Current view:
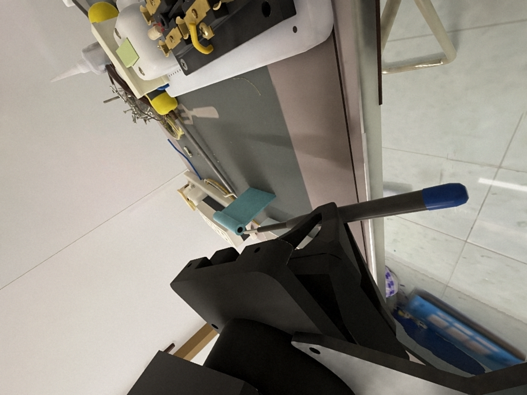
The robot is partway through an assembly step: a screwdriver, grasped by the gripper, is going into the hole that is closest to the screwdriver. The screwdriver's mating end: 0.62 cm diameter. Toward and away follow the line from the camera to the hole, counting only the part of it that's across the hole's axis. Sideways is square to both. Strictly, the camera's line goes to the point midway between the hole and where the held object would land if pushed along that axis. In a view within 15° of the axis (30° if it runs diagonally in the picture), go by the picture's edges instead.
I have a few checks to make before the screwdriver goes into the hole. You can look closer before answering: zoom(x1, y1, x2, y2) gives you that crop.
zoom(190, 180, 290, 280)
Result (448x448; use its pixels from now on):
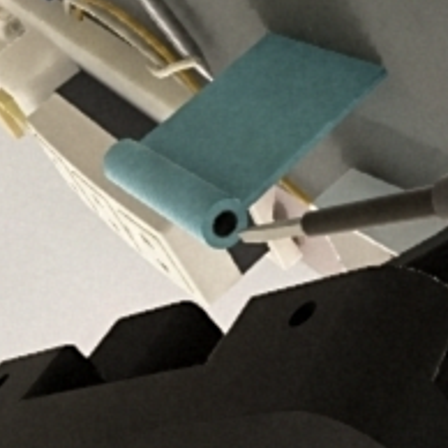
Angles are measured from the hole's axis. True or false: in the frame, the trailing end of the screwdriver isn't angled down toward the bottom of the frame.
True
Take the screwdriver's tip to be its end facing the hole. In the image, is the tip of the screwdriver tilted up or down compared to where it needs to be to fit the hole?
down
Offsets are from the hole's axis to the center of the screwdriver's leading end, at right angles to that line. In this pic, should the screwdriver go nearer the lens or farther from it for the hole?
Nearer
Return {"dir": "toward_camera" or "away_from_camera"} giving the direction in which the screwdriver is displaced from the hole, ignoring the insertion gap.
{"dir": "away_from_camera"}
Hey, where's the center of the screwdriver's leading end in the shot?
(241, 236)
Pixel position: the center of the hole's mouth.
(225, 224)
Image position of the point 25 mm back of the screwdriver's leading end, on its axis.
(300, 226)
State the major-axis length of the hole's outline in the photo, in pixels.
28
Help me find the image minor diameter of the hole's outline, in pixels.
22
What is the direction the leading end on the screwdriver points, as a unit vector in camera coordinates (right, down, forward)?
[-0.62, 0.22, 0.75]
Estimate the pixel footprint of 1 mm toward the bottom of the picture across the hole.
4.1
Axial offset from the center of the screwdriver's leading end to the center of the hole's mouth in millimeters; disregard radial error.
3 mm
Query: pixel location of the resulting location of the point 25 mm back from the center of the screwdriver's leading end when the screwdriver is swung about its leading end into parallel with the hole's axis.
(298, 272)
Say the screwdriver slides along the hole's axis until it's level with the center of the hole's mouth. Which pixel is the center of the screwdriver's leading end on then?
(234, 232)
